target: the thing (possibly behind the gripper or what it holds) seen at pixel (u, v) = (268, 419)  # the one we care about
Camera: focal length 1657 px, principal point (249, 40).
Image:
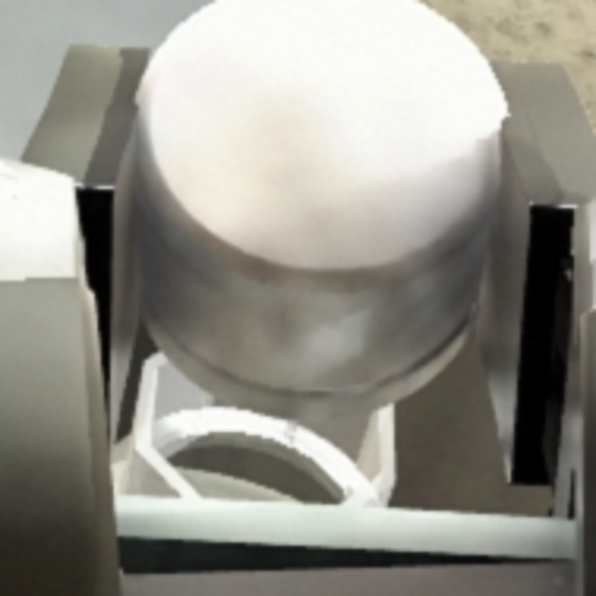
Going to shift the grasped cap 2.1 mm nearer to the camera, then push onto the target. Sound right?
Not yet. Tilt the grasped cap's back end 5° to the right and 16° further from the camera, pivoting on its bottom. Then make that move, and slide it straight on.
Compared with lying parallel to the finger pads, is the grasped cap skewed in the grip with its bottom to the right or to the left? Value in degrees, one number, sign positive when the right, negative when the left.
0
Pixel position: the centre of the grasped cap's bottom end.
(308, 255)
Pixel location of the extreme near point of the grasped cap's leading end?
(269, 420)
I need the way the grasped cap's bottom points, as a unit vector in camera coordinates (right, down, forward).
[-0.02, 0.59, 0.81]
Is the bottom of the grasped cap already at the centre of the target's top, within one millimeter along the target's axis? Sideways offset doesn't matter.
No
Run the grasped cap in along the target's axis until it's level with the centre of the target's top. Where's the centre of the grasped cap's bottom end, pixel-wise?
(270, 401)
